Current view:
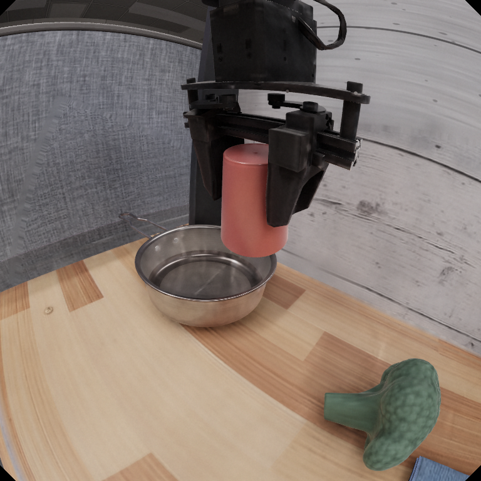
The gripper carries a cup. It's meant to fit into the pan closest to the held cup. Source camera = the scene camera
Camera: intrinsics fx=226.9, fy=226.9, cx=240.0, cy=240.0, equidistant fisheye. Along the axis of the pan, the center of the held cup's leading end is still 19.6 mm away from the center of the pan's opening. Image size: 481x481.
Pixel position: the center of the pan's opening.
[205, 253]
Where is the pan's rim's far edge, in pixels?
[211, 227]
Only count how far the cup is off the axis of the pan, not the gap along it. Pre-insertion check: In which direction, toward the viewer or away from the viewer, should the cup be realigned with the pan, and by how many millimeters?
Away from the viewer, 4.5 mm
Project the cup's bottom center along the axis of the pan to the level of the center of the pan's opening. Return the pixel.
[251, 260]
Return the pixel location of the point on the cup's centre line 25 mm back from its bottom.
[255, 199]
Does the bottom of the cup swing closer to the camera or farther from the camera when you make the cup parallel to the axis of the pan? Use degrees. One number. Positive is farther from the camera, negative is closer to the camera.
-15
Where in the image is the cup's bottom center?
[254, 233]
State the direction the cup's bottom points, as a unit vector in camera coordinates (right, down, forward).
[0.02, 0.75, 0.66]
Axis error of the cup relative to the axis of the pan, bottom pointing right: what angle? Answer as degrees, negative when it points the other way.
6
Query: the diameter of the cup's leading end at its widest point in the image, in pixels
67
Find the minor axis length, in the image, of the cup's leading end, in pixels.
43
